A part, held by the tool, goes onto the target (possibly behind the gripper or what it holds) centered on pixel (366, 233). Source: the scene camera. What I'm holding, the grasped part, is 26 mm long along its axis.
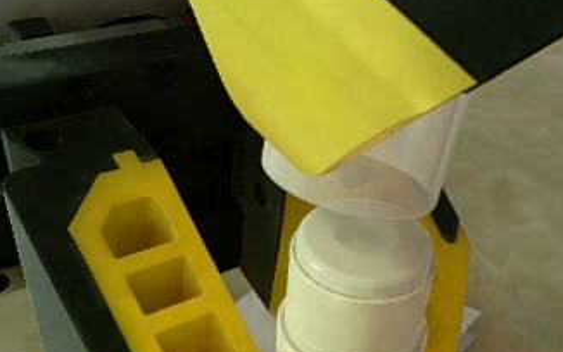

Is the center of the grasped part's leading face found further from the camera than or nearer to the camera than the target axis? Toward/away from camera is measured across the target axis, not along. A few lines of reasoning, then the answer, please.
Leading end at (350, 180), target at (366, 233)
Gap along the axis ≈ 7.9 mm
Pushed straight on, it lands at (345, 223)
Its miss has a component of 6.9 px further from the camera
Scale that way ≈ 4.18 px/mm
Offset = 6.9 / 4.18 = 1.7 mm
Answer: Further
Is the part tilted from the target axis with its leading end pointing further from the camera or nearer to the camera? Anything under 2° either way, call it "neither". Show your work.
If it were straight, the part would be seen about 55° from end-on
It's seen about 69° from end-on
Its top leans 69 - 55 = 14° further from the camera, so its leading end points nearer to the camera
Answer: Nearer
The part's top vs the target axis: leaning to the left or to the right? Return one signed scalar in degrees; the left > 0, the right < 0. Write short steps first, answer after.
Leading end at (350, 180)
10 mm back along its center line: (367, 112)
If it were straight, that would be at (357, 117)
The difference has a component of 8.9 px to the right
At about 7.46 px/mm, that's 8.9 / 7.46 = 1.2 mm
Its top leans asin(1.2 / 10) = 7° that way, so its leading end points to the left
Answer: -7
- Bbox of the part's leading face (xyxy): [261, 144, 435, 222]
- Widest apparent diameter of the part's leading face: 180 px
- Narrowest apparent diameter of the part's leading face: 64 px
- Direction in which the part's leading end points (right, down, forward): [-0.25, 0.81, 0.52]
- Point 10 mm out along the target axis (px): (374, 177)
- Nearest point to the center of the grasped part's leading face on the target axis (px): (372, 190)
